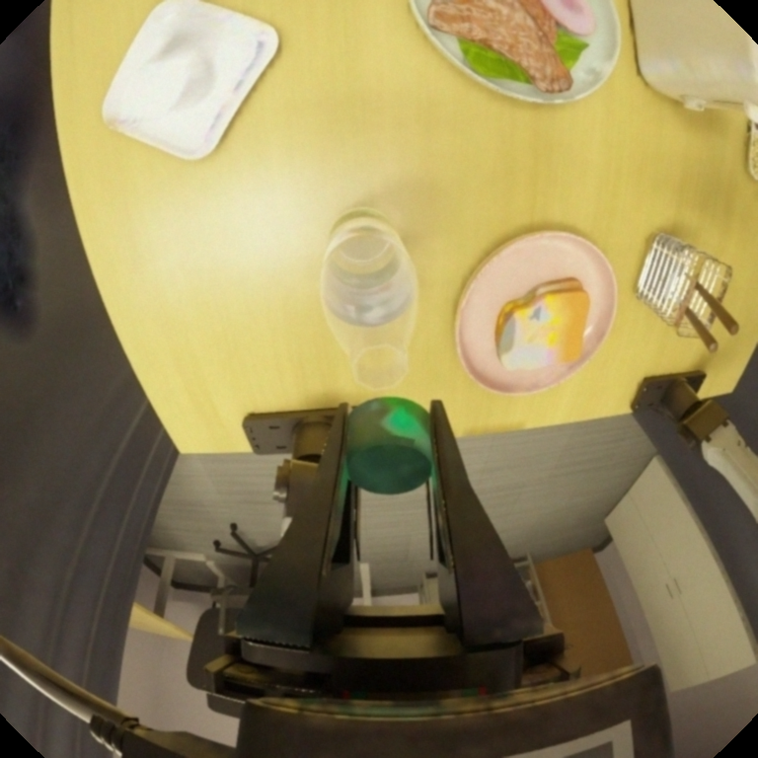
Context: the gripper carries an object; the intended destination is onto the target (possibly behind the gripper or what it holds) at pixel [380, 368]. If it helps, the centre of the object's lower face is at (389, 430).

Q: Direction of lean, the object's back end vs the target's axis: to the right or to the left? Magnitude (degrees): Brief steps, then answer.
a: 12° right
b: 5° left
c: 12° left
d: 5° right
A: Leading end at (389, 430)
10 mm back along its center line: (389, 451)
If it were straight, that would be at (392, 451)
The difference has a component of 2.6 px to the left
At about 2.98 px/mm, that's 2.6 / 2.98 = 0.9 mm
Its back end leans asin(0.9 / 10) = 5° that way, so its leading end points to the right
So: b
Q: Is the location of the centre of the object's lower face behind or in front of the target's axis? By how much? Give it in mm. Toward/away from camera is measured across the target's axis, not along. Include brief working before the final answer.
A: Leading end at (389, 430), target at (380, 368)
Gap along the axis ≈ 32.5 mm
Pushed straight on, it lands at (381, 375)
Its miss has a component of 6.7 px away from the viewer
Scale that way ≈ 1.88 px/mm
Offset = 6.7 / 1.88 = 3.6 mm
So: Behind, 3.6 mm
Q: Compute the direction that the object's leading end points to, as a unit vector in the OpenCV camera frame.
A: [0.01, -0.61, 0.79]
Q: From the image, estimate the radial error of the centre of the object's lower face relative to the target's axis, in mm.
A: 3.6 mm
